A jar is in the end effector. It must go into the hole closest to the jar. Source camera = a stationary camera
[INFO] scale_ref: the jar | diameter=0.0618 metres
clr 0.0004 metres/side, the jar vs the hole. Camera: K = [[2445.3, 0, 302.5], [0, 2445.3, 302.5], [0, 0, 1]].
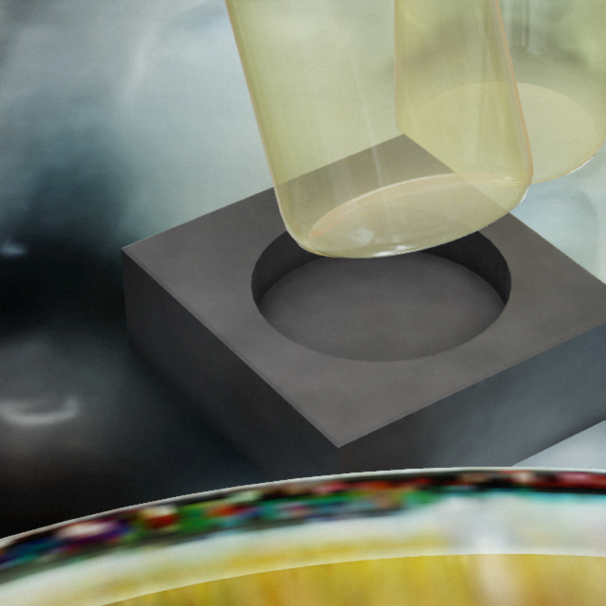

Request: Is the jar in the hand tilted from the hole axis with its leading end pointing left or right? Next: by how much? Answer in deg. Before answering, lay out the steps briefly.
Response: Leading end at (413, 214)
50 mm back along its center line: (365, 18)
If it were straight, that would be at (413, 35)
The difference has a component of 48.4 px left
At about 4.32 px/mm, that's 48.4 / 4.32 = 11.2 mm
Its tail end leans asin(11.2 / 50) = 13° that way, so its leading end points right
So: 13° right
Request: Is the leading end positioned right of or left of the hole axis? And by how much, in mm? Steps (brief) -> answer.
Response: Leading end at (413, 214), hole at (381, 280)
Gap along the axis ≈ 12.6 mm
Pushed straight in, it lands at (413, 256)
Its miss has a component of 32.0 px right
Scale that way ≈ 4.12 px/mm
Offset = 32.0 / 4.12 = 7.8 mm
So: 7.8 mm right
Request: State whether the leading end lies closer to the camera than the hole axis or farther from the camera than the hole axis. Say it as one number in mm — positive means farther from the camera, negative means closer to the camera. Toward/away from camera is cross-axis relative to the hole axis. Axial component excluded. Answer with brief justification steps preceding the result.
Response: Leading end at (413, 214), hole at (381, 280)
Gap along the axis ≈ 12.6 mm
Pushed straight in, it lands at (413, 256)
Its miss has a component of 23.8 px farther from the camera
Scale that way ≈ 2.45 px/mm
Offset = 23.8 / 2.45 = 9.7 mm
So: 9.7
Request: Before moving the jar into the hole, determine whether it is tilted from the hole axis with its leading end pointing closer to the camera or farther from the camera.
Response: closer
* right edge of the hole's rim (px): (511, 280)
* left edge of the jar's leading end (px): (296, 239)
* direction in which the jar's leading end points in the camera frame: [0.24, 0.91, 0.35]
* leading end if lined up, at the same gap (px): (380, 238)
